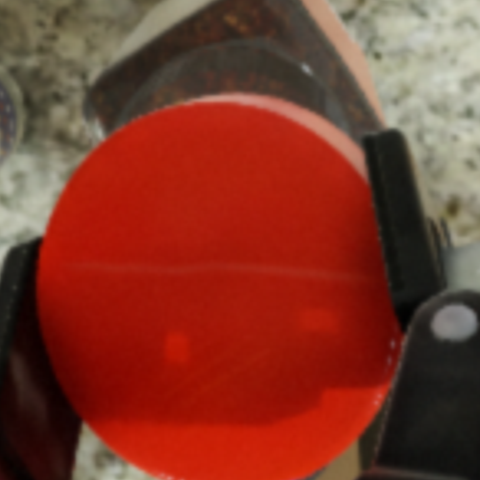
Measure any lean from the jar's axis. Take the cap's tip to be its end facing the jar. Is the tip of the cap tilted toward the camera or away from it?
away

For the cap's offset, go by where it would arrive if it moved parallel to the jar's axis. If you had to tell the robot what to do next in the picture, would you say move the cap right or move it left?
I'd say move it left.

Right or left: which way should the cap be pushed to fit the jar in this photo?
It should be pushed to the left.

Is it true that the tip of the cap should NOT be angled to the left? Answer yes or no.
no

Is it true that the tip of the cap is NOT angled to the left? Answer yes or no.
yes
